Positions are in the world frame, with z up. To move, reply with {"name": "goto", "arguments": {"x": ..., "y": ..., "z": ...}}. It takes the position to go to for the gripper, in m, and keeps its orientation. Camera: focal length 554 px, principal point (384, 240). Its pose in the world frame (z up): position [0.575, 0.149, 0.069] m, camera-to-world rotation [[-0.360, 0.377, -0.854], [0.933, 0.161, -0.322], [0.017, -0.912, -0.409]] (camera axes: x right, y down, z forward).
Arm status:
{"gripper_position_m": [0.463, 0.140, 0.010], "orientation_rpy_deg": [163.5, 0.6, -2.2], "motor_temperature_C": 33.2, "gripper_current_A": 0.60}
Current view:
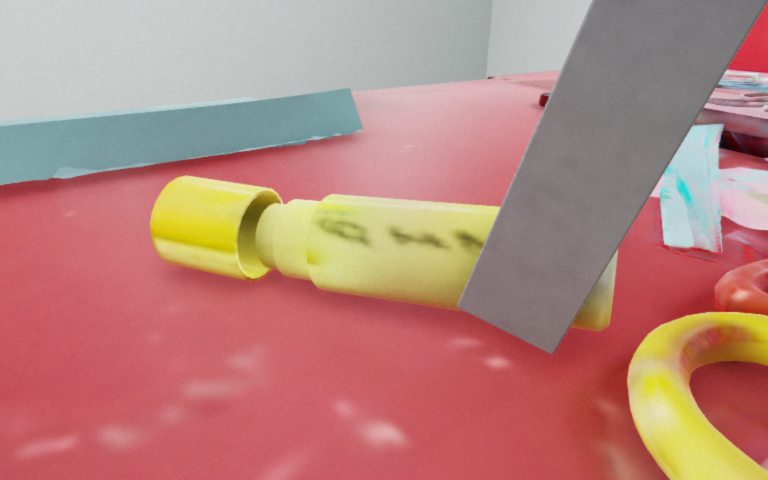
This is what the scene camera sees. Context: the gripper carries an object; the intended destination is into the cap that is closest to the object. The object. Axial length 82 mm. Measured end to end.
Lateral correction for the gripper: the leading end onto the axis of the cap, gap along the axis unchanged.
{"name": "goto", "arguments": {"x": 0.467, "y": 0.140, "z": 0.012}}
